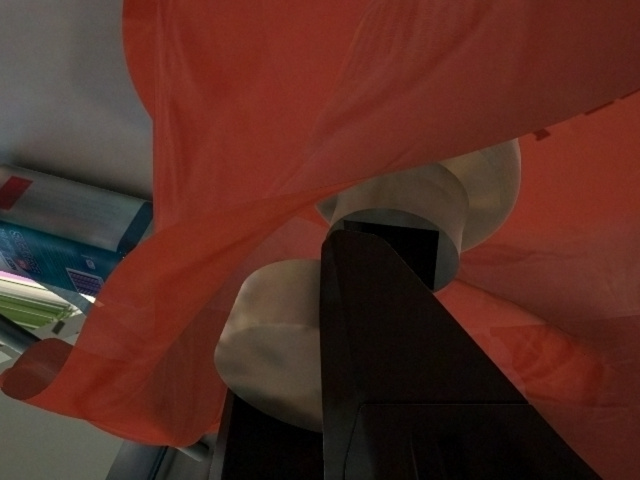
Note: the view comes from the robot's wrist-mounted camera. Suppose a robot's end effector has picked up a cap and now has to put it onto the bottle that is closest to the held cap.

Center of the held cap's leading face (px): (332, 324)
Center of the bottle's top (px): (390, 257)
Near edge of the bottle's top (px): (403, 211)
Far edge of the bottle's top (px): (379, 295)
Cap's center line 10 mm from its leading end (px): (320, 367)
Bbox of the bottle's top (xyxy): [325, 208, 459, 298]
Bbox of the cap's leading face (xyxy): [238, 258, 431, 376]
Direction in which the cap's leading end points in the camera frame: [0.23, -0.72, 0.66]
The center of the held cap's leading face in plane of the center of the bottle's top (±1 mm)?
No
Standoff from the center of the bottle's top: 23 mm
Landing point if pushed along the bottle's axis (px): (355, 239)
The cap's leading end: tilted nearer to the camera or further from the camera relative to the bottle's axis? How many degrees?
1° further
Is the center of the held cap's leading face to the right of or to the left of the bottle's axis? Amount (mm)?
9 mm left
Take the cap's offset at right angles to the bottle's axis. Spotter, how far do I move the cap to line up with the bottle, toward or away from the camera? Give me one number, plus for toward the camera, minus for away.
-3 mm
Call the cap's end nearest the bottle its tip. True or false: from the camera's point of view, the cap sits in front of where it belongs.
True
